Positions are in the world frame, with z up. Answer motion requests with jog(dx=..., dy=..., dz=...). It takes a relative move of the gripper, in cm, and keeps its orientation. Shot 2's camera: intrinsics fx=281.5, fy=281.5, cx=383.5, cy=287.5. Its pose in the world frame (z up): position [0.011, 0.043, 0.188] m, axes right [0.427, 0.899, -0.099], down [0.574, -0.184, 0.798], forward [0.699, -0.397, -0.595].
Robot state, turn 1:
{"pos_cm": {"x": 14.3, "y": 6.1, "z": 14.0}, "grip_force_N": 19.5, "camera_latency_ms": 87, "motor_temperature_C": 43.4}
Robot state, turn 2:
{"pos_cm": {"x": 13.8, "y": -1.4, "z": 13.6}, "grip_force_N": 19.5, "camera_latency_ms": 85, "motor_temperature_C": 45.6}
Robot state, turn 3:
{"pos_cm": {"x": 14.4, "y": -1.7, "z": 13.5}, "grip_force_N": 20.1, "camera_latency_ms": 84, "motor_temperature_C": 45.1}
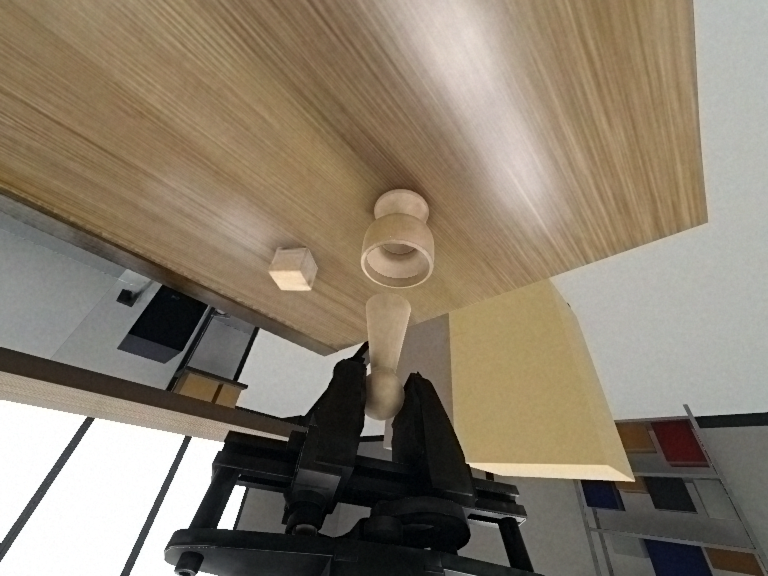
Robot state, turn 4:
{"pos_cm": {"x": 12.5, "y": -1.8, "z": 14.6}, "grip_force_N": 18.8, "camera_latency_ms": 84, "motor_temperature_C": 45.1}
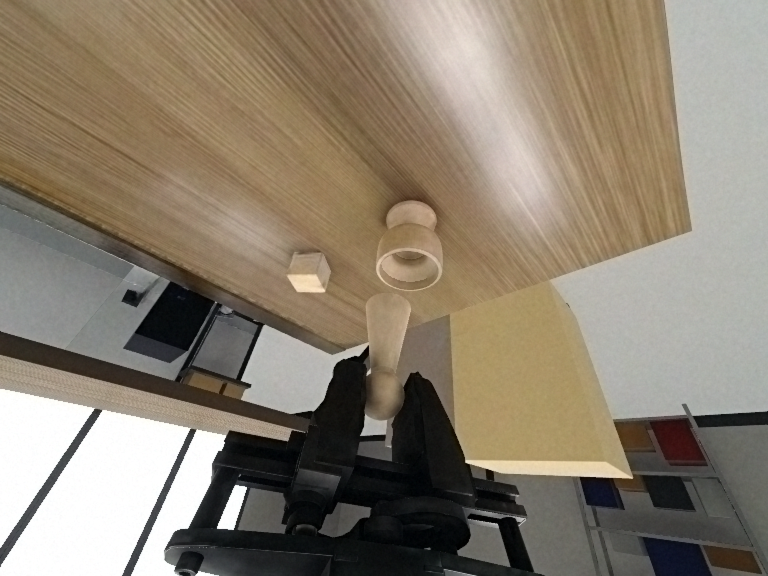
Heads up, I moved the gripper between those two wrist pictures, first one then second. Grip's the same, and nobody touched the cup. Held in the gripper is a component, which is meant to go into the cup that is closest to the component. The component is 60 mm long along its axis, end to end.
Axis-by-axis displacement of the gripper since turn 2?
{"x": -1.3, "y": -0.4, "z": 1.0}
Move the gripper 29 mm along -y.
jog(dx=0.0, dy=-2.9, dz=0.0)
